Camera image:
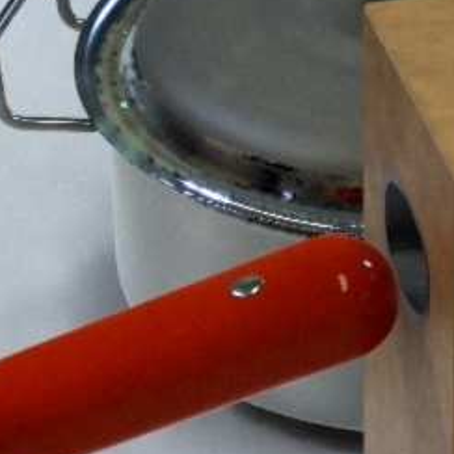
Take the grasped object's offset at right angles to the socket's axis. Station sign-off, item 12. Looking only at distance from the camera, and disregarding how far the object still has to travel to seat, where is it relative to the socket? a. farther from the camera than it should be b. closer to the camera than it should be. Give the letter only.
a

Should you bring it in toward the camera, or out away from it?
In toward the camera

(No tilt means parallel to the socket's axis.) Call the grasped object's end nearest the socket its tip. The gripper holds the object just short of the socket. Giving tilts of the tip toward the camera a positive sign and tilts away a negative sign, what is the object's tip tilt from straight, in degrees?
+8°

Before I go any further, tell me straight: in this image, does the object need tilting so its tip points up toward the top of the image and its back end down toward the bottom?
No

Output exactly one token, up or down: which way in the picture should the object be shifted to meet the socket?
up

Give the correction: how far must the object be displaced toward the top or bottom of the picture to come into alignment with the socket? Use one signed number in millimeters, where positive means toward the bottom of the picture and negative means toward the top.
-3 mm

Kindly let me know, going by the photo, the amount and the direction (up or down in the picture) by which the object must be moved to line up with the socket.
Up, 3 mm
